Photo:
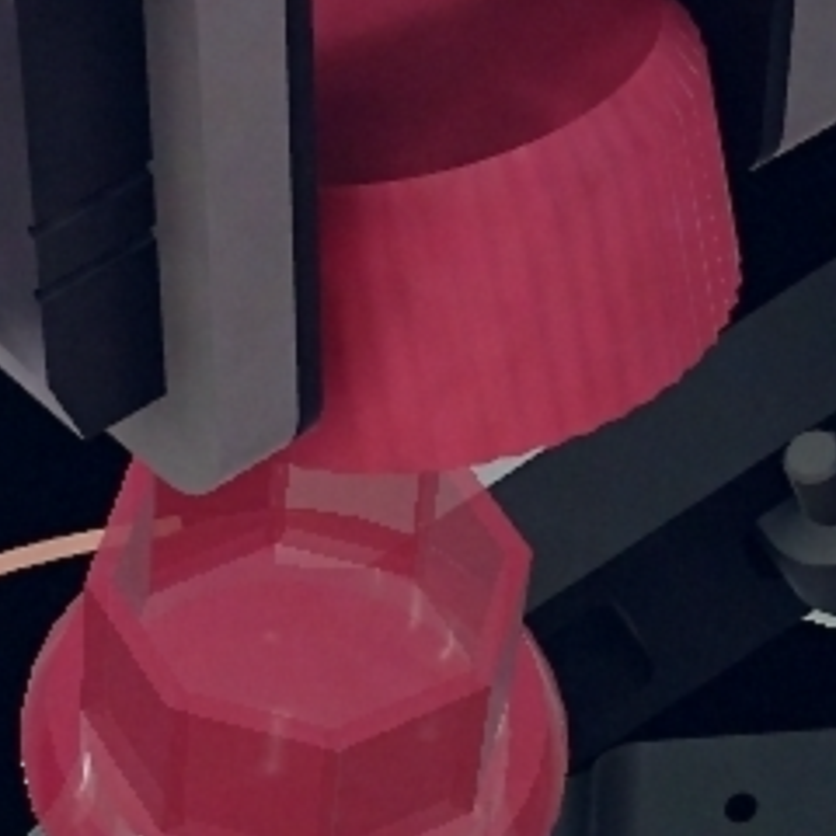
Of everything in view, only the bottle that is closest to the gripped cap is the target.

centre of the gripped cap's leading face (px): (451, 311)
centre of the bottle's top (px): (309, 564)
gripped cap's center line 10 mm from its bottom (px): (419, 148)
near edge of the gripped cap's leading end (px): (414, 474)
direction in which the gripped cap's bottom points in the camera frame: [0.21, 0.83, 0.52]
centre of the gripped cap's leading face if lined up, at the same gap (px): (332, 316)
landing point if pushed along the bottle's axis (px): (421, 559)
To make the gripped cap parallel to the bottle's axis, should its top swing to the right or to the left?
right
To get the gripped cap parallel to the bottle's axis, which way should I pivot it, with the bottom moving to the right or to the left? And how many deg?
15 deg left
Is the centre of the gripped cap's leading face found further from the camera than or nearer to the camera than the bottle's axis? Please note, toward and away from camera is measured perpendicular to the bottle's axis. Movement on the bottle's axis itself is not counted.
further
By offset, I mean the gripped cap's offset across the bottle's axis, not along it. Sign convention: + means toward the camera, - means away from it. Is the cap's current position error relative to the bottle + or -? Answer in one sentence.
The error is -.
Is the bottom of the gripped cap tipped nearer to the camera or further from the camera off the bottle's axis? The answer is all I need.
nearer
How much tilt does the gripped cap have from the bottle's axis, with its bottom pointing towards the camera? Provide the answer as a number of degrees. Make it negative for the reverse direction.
17
